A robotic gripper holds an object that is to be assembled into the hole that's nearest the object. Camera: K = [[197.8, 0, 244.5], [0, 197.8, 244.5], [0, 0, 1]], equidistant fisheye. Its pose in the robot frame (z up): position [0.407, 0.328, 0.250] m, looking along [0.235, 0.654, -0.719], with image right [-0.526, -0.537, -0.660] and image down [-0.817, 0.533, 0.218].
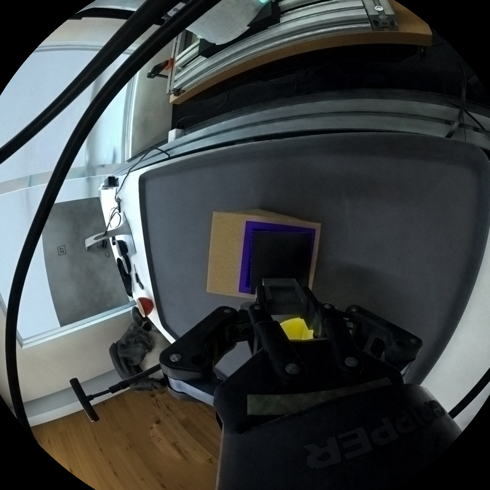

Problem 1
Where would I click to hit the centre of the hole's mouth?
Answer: (277, 261)
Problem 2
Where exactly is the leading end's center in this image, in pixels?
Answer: (280, 262)
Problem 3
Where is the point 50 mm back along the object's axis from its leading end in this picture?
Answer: (290, 279)
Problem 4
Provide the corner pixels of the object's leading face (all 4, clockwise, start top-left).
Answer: (251, 230), (311, 232), (305, 291), (250, 291)
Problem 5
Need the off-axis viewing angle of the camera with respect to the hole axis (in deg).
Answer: 11°
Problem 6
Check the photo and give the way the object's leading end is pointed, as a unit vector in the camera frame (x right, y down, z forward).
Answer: [0.03, -0.16, 0.99]
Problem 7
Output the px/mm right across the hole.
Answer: 0.9
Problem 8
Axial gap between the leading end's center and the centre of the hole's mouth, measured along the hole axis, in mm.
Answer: Hard to tell from nearly end-on: probably 3 to 25 mm. A look from the side would settle it.
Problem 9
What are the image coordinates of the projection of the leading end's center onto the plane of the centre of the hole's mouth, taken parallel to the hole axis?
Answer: (279, 260)
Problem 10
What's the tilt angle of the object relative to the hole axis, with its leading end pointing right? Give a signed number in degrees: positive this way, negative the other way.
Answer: -3
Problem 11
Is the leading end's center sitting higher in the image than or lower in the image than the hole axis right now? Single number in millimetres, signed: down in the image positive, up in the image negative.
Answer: -1
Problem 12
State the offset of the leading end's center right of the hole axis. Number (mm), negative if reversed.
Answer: +2
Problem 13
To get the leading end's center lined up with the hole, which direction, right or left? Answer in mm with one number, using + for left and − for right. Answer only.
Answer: +2
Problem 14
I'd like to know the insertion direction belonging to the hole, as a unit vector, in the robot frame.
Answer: [0.27, 0.56, -0.79]
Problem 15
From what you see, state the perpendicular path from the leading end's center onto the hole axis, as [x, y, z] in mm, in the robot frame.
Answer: [0.1, 2.1, 1.5]
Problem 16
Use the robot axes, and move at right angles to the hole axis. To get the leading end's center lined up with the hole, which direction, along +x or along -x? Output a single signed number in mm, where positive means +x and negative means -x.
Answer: 0
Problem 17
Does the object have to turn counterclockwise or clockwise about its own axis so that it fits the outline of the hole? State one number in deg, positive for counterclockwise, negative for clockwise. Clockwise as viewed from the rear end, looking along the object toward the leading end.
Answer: -5
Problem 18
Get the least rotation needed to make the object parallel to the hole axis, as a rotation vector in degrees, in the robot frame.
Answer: [0, 4, 3]
